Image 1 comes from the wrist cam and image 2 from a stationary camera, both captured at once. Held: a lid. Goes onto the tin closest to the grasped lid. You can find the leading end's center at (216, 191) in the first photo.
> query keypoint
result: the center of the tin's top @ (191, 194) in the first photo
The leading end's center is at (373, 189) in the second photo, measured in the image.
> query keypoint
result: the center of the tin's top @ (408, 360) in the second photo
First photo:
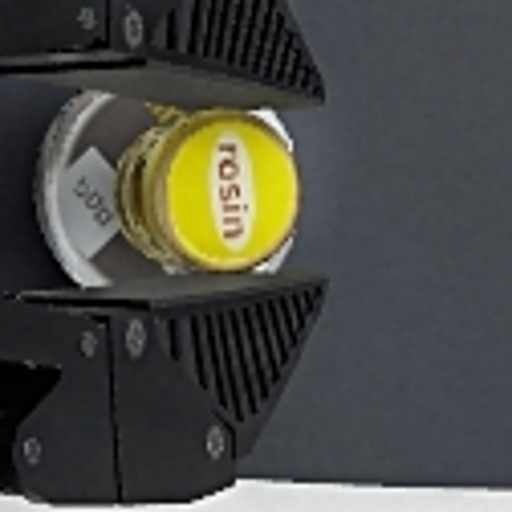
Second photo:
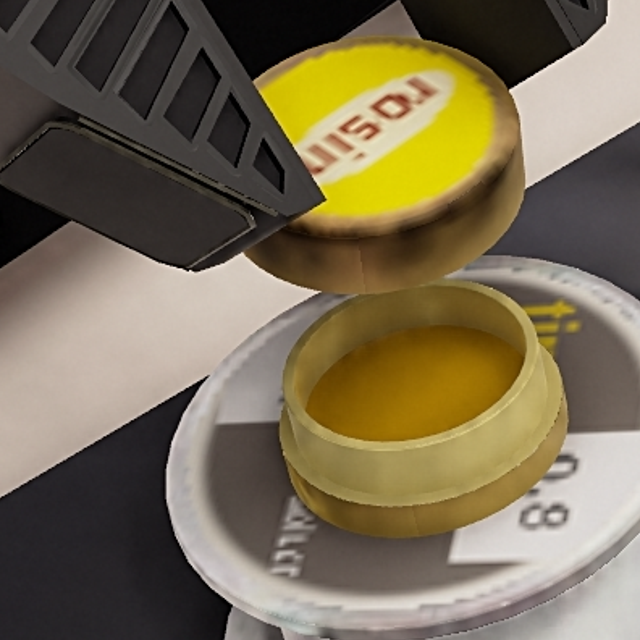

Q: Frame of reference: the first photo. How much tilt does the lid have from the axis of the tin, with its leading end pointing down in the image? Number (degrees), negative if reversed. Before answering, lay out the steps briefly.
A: Leading end at (216, 191)
10 mm back along its center line: (235, 190)
If it were straight, that would be at (229, 191)
The difference has a component of 1.2 px up in the image
At about 5.62 px/mm, that's 1.2 / 5.62 = 0.2 mm
Its rear end leans asin(0.2 / 10) = 1° that way, so its leading end points down in the image
=> +1
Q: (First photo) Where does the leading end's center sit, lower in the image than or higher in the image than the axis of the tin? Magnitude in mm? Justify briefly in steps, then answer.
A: Leading end at (216, 191), tin at (191, 194)
Gap along the axis ≈ 22.0 mm
Pushed straight on, it lands at (190, 190)
Its miss has a component of 3.5 px up in the image
Scale that way ≈ 4.93 px/mm
Offset = 3.5 / 4.93 = 0.7 mm
=> 0.7 mm higher
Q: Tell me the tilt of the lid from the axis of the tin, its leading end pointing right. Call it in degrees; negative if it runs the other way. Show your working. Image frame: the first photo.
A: Leading end at (216, 191)
10 mm back along its center line: (235, 190)
If it were straight, that would be at (229, 191)
The difference has a component of 5.6 px right
At about 5.28 px/mm, that's 5.6 / 5.28 = 1.1 mm
Its rear end leans asin(1.1 / 10) = 6° that way, so its leading end points left
=> -6
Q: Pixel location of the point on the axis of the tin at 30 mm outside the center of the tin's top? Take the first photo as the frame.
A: (227, 195)
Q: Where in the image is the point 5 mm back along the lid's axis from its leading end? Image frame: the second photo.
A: (368, 151)
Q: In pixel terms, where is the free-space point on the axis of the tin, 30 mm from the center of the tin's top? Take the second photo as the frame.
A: (353, 129)
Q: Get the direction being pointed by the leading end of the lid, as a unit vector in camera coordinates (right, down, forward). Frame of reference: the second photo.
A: [0.13, 0.68, 0.73]
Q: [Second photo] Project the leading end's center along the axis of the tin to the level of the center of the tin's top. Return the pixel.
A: (413, 356)
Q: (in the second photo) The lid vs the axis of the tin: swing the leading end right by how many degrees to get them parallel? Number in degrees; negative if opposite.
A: +4
